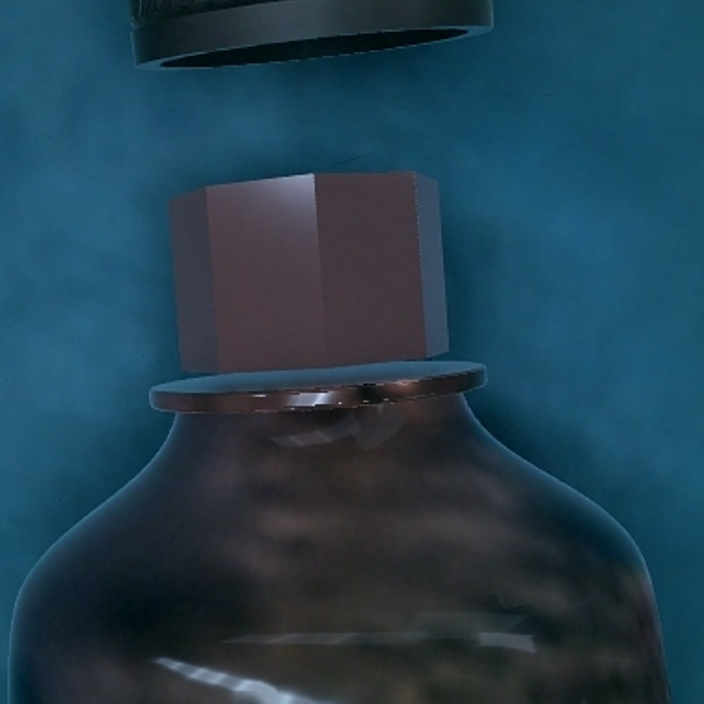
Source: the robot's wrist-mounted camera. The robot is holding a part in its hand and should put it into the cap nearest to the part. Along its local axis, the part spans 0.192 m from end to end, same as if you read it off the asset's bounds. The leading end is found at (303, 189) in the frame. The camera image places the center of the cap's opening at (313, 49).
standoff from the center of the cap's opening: 12.3 mm
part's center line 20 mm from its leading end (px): (318, 401)

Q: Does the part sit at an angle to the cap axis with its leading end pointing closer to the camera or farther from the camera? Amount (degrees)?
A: 9.3 degrees farther

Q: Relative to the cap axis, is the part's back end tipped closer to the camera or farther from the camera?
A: closer

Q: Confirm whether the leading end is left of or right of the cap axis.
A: left

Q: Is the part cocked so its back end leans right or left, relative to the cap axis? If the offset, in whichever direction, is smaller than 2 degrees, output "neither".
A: neither

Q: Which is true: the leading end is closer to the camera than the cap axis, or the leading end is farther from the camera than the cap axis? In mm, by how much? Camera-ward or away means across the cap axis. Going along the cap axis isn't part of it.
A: Hard to tell from this view: probably between 1.0 mm farther and 12.0 mm farther. I'd look again from closer, or from another side.
